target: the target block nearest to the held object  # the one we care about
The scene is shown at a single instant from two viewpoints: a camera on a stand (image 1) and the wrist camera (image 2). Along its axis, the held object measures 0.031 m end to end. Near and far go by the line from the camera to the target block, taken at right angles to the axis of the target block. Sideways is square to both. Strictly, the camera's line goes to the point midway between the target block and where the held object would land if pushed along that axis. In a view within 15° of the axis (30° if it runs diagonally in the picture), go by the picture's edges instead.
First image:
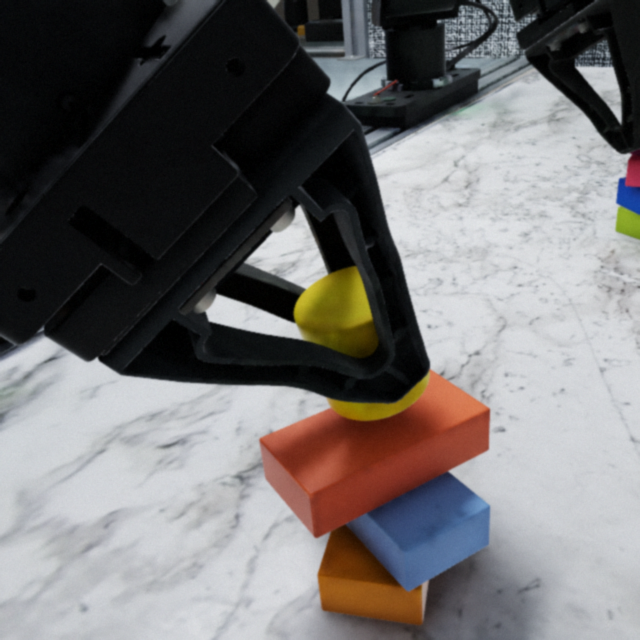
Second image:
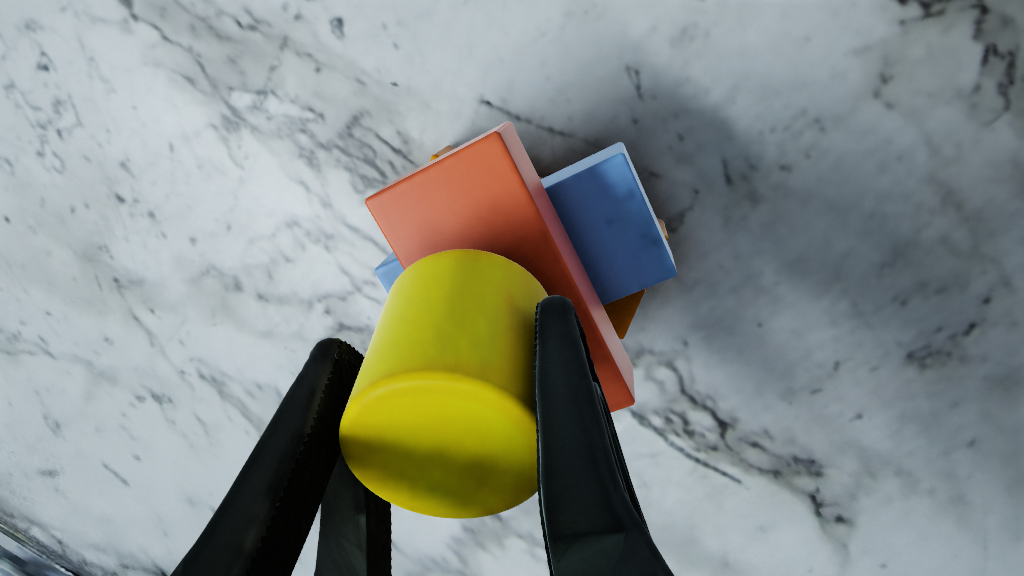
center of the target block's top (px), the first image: (375, 422)
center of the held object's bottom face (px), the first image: (378, 384)
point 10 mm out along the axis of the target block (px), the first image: (373, 393)
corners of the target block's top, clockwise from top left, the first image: (257, 437), (426, 365), (492, 408), (310, 496)
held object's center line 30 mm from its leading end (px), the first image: (348, 298)
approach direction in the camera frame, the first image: [0.09, 0.88, 0.47]
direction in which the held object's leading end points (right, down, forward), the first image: [0.30, 0.79, 0.54]
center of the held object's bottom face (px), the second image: (470, 318)
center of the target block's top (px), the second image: (503, 306)
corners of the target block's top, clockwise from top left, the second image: (360, 200), (497, 128), (637, 405), (508, 449)
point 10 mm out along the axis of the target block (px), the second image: (494, 328)
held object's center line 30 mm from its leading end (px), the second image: (446, 451)
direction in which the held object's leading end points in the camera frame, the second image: [0.05, -0.57, 0.82]
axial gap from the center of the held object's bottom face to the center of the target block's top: 9.9 mm
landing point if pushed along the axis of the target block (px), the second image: (481, 296)
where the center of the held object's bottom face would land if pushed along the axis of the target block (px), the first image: (379, 413)
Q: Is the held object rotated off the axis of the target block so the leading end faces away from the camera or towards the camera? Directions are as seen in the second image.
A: towards
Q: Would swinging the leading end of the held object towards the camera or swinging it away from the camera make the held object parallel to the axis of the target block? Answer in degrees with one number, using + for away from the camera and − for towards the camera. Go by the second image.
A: +10
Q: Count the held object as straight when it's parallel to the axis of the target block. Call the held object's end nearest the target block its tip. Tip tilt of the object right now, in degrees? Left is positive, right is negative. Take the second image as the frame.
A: +10°
